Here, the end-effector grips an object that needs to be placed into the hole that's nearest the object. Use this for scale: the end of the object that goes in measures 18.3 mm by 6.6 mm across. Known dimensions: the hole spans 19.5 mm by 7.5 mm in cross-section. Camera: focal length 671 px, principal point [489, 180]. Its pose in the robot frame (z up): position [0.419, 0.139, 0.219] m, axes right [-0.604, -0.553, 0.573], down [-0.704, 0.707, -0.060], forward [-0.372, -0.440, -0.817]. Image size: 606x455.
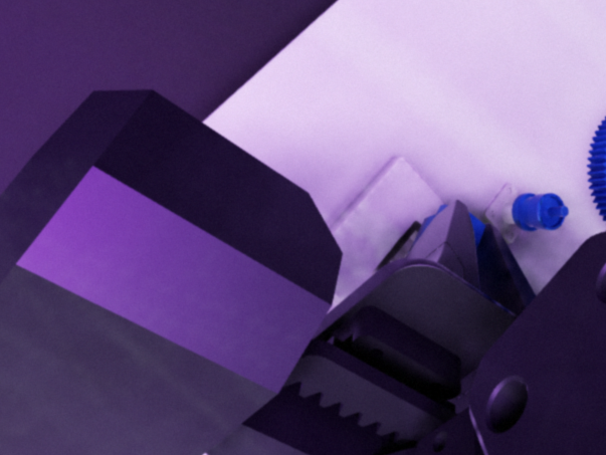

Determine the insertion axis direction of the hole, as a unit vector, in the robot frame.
[0.00, 0.00, -1.00]
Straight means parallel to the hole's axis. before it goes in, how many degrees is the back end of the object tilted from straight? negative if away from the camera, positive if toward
-4.1°
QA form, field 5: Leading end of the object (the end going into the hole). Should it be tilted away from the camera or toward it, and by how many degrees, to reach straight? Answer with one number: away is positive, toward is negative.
4.1°
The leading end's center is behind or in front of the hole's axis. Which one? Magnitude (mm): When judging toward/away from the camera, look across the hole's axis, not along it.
in front, 2.6 mm
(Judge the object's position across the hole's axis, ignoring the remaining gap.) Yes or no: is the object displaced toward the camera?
Yes
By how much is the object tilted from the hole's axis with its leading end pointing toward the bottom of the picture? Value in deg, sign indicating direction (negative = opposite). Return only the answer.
11.0
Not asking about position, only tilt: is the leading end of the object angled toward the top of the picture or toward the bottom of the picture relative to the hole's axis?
down
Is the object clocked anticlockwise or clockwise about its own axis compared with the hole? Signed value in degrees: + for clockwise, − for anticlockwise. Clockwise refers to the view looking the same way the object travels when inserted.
-8.7
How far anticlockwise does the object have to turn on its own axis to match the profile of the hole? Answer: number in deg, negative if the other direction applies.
-8.7
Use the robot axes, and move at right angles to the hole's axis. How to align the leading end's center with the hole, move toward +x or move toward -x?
-x
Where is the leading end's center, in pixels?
[421, 246]
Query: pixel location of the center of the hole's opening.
[406, 257]
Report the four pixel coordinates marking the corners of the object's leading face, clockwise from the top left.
[424, 217], [439, 229], [418, 276], [402, 265]
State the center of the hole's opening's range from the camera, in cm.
23.1 cm
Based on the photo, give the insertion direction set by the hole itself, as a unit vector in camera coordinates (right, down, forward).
[-0.57, 0.06, 0.82]
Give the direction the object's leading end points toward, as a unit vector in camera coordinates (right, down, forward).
[-0.63, 0.24, 0.74]
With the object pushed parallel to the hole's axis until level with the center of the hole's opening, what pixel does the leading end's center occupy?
[400, 245]
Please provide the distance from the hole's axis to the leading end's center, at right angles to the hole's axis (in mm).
4.7 mm
